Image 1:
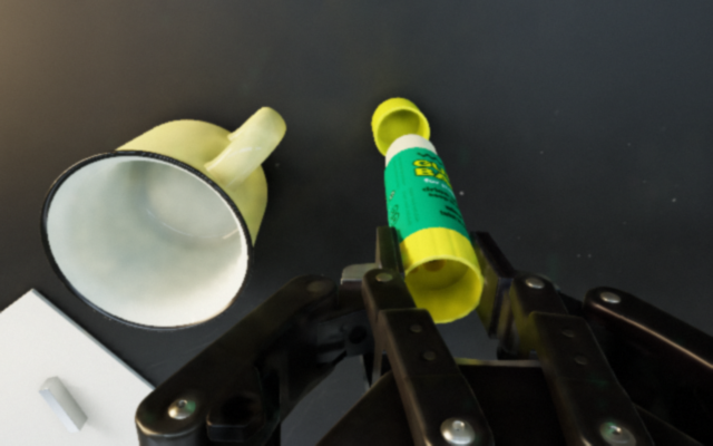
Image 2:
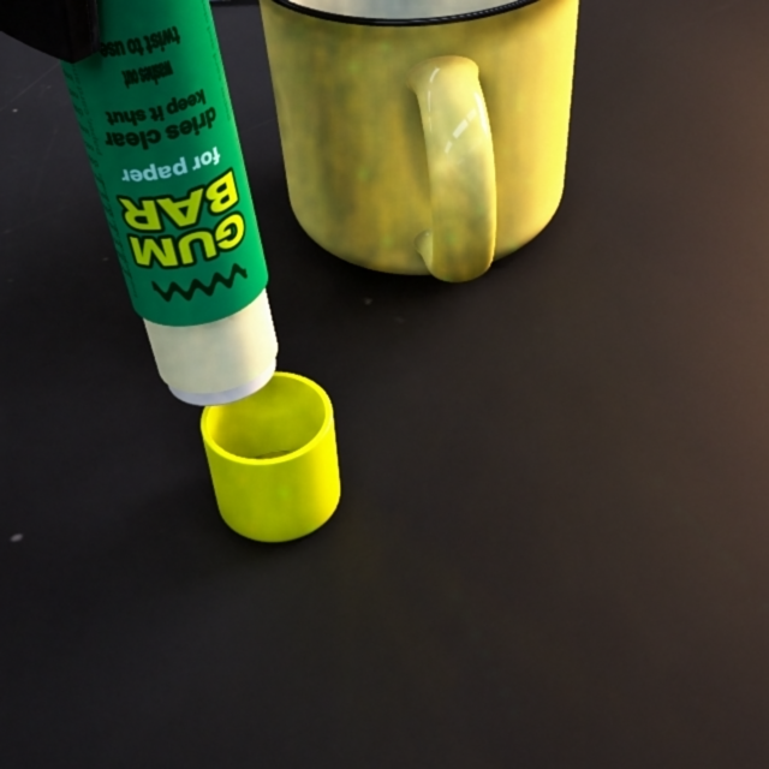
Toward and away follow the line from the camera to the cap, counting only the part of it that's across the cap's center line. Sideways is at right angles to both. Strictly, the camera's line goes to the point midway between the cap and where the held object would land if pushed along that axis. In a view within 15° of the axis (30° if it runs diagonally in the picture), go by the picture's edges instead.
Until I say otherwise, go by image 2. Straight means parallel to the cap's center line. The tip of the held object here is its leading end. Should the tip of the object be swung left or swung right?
It should be swung left.

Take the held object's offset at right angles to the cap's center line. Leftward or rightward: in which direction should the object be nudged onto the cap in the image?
Rightward

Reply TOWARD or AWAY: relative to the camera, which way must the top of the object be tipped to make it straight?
TOWARD

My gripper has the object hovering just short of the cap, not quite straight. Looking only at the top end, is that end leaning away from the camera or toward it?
Away from the camera.

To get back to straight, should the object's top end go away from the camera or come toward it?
Toward

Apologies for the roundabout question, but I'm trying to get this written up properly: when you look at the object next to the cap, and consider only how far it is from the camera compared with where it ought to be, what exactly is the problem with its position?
It's too far from the camera
